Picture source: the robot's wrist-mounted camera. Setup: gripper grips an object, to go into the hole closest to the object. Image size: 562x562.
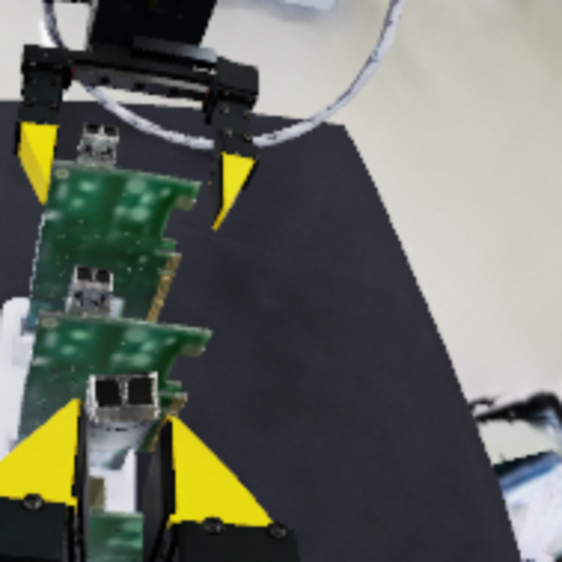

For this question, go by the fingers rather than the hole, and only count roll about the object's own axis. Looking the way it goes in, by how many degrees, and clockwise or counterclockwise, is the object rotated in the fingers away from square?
It's rotated 10° counterclockwise away from square.
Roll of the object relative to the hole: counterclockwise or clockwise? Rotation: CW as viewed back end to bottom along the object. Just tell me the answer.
counterclockwise
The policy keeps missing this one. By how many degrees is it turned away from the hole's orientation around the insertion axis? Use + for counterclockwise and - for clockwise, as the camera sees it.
7°
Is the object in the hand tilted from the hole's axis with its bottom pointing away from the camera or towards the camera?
away
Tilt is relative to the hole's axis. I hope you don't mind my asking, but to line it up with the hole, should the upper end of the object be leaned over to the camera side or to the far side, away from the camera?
Far side
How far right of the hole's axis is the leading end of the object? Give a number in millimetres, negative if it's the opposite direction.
2.1
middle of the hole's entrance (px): (82, 490)
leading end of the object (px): (109, 439)
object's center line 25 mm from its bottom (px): (115, 422)
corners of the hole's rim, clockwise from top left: (60, 474), (105, 478), (104, 506), (59, 502)
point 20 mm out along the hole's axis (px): (93, 461)
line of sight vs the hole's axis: 26°
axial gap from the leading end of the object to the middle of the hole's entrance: 33.8 mm
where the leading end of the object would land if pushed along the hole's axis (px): (89, 490)
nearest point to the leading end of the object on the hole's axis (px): (101, 439)
